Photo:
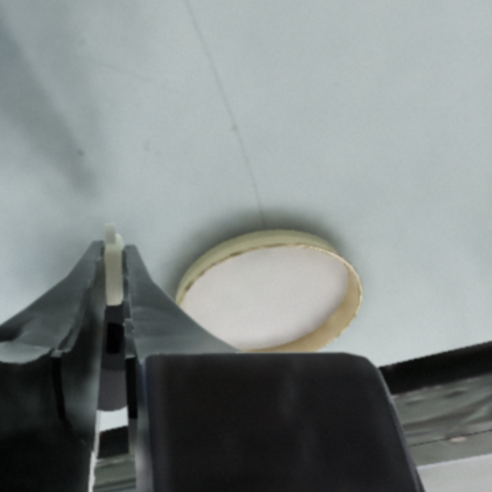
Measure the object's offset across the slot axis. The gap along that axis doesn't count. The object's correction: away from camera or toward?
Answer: Toward the camera.
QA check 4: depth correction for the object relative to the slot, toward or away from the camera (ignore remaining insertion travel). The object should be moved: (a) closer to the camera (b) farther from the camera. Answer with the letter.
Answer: a
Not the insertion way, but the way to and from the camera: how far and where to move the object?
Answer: 1 mm closer to the camera
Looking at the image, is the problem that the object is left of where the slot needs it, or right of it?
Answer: It's left of it.
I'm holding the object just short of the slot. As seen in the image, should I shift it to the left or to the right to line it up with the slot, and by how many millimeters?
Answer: To the right, 3 mm
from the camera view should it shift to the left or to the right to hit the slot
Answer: to the right
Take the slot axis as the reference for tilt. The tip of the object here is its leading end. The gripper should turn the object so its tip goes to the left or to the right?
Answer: So the tip goes to the left.
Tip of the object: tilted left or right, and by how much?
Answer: Right by 9.6°
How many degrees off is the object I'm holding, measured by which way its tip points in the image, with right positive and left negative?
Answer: 9.6°
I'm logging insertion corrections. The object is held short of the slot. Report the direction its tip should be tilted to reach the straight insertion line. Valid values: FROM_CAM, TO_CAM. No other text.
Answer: FROM_CAM
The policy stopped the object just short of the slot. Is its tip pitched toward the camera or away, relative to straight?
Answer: Its tip is pitched toward the camera.
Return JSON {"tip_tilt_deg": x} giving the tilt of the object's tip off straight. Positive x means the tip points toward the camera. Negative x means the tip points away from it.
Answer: {"tip_tilt_deg": 7.7}
